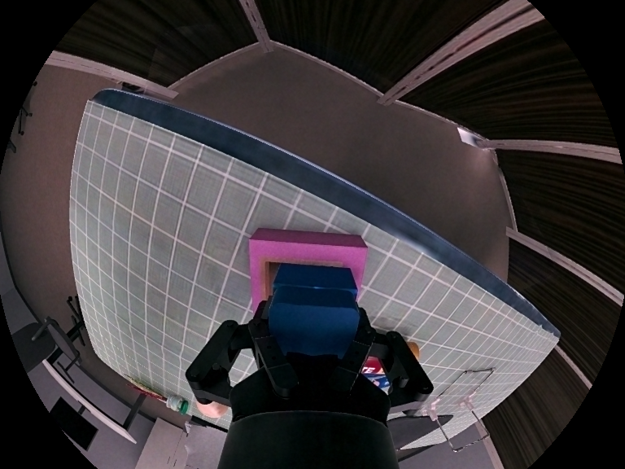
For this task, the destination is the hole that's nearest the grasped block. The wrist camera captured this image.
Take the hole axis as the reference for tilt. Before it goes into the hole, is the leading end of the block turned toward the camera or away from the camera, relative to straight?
away
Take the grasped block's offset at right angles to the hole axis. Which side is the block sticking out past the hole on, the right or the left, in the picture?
right
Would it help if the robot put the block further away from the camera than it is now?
Yes
